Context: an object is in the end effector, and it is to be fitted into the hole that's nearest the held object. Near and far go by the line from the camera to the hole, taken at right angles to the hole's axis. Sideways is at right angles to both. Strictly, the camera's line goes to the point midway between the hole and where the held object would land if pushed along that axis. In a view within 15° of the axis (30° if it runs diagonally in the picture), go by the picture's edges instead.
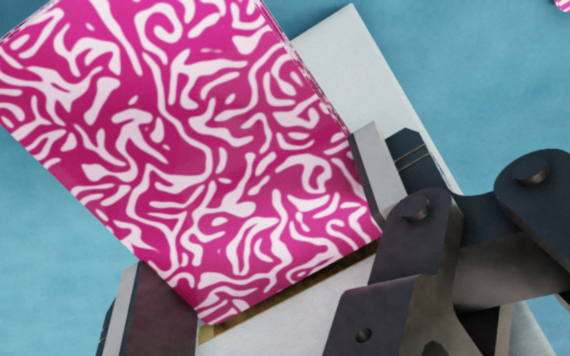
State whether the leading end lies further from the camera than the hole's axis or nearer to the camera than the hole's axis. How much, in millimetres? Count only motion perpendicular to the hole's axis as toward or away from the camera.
0.2 mm further
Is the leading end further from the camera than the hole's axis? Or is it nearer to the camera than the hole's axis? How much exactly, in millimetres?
0.2 mm further
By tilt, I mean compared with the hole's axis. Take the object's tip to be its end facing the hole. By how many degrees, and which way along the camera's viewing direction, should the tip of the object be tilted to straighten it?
2.7° away from the camera
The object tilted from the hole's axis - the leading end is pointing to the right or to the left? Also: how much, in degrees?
0.2° right
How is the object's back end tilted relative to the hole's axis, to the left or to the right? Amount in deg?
0.2° left
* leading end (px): [304, 273]
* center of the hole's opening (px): [308, 279]
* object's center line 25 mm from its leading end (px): [249, 207]
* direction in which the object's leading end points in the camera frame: [0.56, 0.65, 0.51]
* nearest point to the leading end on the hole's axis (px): [304, 273]
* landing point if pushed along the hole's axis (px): [308, 278]
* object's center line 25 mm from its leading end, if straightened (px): [252, 209]
